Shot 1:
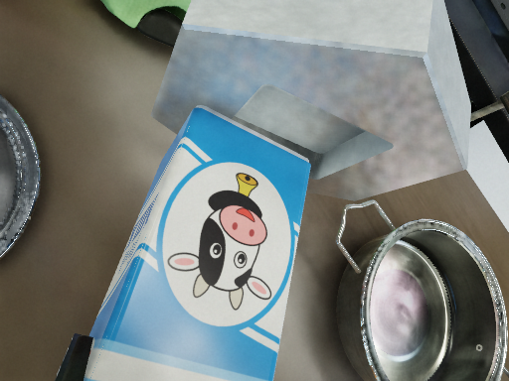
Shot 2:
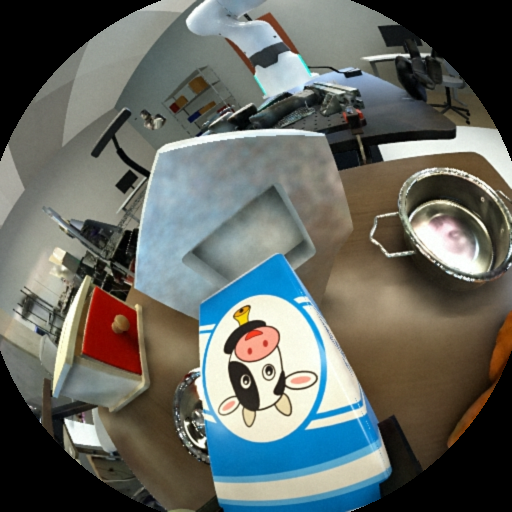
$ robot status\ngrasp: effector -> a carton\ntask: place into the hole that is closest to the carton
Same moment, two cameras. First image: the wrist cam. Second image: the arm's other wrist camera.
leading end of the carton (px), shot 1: (232, 157)
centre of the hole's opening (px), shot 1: (296, 141)
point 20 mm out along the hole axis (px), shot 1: (281, 203)
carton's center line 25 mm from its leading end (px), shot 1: (212, 224)
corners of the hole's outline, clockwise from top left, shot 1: (264, 80), (397, 146), (316, 180), (214, 138)
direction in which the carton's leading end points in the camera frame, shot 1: [0.22, -0.85, 0.48]
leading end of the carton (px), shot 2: (261, 302)
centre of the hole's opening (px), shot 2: (258, 255)
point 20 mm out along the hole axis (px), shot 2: (281, 297)
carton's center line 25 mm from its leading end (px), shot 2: (276, 351)
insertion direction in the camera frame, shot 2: [-0.33, -0.61, 0.72]
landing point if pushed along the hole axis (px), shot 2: (257, 295)
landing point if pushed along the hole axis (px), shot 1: (236, 146)

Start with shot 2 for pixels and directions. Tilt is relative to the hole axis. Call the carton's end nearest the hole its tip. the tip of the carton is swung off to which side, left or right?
right

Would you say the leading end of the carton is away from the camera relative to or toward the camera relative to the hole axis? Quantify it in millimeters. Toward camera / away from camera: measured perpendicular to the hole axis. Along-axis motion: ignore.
22.0 mm away

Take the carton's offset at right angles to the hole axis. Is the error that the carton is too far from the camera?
Yes

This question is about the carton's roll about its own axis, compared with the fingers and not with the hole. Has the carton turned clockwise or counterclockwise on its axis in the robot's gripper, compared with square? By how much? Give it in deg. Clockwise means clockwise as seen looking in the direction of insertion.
1° clockwise

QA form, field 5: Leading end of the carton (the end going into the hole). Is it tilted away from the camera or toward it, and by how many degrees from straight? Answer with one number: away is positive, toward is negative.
9°

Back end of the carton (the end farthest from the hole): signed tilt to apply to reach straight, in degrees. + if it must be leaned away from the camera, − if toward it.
9°

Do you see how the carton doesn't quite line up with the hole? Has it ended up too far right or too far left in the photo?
It's ended up too far left.

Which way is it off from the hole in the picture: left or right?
Left

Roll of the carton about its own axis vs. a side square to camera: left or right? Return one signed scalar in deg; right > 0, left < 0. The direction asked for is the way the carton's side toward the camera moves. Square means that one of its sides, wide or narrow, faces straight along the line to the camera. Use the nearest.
-21
